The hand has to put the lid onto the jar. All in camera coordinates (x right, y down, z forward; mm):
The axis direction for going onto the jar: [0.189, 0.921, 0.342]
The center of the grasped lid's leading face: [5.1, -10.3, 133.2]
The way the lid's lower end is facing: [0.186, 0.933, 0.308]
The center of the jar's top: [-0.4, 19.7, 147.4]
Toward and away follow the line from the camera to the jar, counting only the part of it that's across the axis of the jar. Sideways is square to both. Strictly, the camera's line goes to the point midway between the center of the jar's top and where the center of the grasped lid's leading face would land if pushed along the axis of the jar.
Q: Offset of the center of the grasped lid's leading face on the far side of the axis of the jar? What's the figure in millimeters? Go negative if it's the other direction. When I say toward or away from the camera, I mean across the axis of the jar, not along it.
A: -3.5
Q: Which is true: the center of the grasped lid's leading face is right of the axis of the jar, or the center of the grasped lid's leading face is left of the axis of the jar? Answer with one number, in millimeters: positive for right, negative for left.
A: 11.4
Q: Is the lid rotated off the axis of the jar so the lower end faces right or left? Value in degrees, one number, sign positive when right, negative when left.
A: 0
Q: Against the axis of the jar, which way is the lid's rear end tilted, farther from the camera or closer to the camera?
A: Farther
